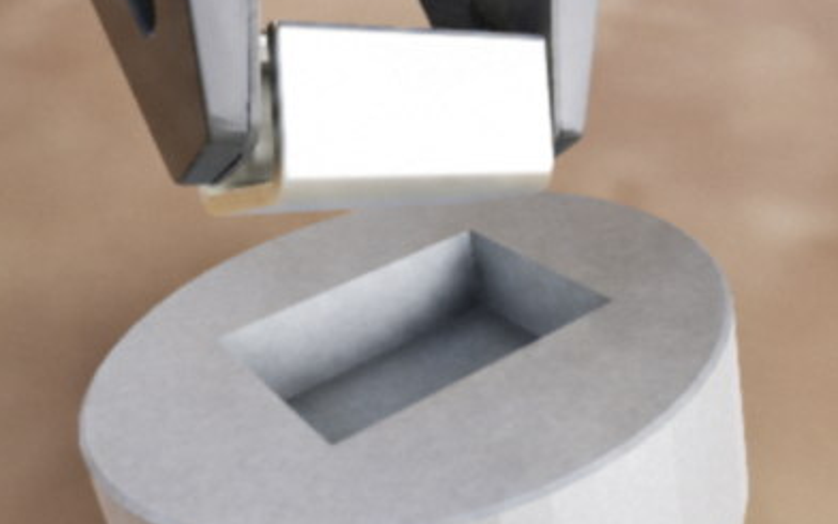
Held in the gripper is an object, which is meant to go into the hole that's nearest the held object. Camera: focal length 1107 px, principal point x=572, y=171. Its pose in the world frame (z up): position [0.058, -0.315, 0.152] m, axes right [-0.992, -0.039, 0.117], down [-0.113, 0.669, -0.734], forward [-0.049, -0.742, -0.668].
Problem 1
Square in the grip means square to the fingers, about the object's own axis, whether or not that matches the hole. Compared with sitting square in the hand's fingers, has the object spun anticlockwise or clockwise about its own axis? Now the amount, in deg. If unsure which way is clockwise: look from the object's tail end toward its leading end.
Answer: Anticlockwise, 2 degrees

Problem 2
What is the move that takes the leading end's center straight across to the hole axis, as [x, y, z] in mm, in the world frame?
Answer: [-0.6, -2.4, -0.7]

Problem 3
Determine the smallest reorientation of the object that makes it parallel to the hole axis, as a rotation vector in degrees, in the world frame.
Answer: [-25, 0, 7]

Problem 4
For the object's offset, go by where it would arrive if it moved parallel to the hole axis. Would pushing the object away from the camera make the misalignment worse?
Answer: No

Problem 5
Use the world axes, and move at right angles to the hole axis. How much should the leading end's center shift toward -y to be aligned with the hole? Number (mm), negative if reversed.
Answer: 2.4

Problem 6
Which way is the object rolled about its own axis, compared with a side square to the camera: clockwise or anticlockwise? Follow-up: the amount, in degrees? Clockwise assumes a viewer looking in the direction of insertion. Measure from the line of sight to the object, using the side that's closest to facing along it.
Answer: Anticlockwise, 26 degrees

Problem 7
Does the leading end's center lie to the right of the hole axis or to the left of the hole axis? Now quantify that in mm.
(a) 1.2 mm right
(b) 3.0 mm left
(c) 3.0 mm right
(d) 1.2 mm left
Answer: d

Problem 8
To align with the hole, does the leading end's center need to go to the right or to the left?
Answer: Right

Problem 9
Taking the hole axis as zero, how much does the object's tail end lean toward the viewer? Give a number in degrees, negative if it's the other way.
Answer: -24

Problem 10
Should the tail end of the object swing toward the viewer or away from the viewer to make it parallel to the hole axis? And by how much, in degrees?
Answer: Toward, 24 degrees
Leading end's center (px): x=377, y=204
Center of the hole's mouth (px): x=412, y=320
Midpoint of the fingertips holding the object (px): x=396, y=159
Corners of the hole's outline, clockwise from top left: x=216, y=339, x=469, y=229, x=613, y=300, x=331, y=446
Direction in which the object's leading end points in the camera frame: [0.07, 1.00, -0.05]
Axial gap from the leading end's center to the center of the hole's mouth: 16.7 mm
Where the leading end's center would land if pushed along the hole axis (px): x=404, y=331
